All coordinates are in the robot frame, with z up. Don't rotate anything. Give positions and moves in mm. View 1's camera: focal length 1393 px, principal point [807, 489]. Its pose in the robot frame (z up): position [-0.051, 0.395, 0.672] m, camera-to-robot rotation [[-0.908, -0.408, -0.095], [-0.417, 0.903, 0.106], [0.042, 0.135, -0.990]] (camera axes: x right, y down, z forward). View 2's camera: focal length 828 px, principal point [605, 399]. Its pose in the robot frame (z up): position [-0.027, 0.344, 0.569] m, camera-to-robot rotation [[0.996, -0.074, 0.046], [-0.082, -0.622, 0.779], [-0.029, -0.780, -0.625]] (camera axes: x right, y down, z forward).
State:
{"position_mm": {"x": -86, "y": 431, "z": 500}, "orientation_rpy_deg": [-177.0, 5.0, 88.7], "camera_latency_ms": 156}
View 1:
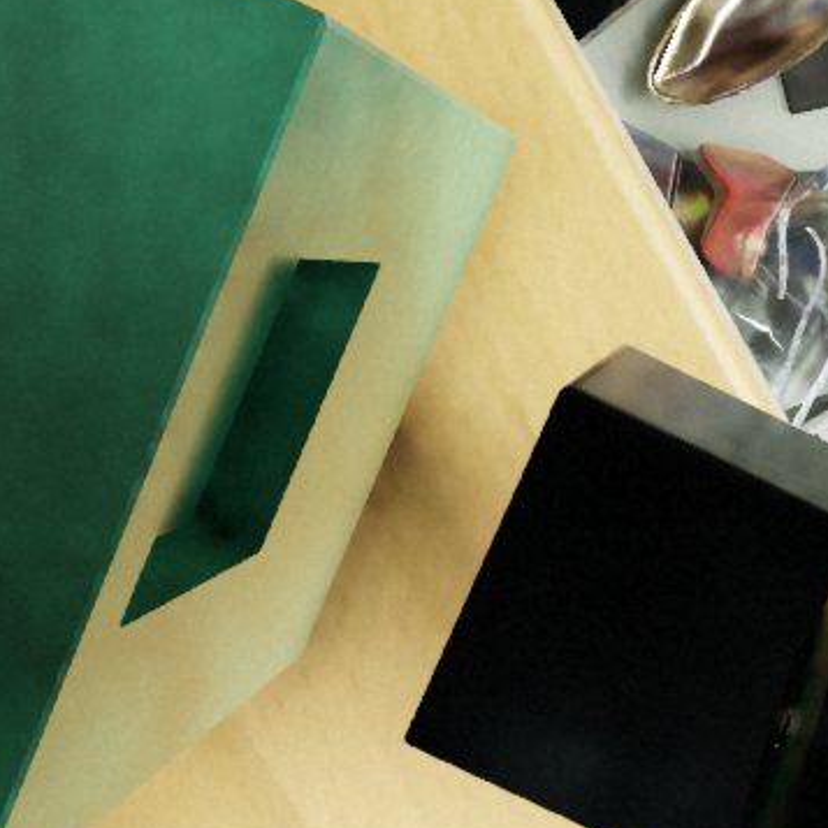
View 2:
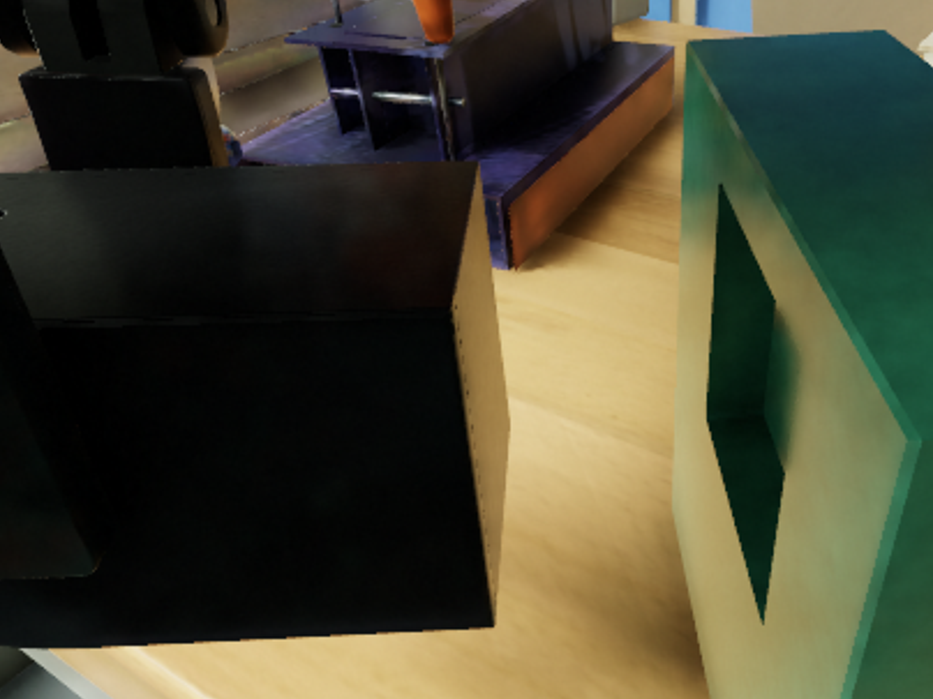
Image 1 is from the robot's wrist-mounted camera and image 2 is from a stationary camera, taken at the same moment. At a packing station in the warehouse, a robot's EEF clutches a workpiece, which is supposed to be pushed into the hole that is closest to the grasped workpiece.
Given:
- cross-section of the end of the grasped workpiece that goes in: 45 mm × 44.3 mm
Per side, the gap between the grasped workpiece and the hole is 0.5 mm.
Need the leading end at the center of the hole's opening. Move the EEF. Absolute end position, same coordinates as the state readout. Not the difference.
{"x": -52, "y": 435, "z": 491}
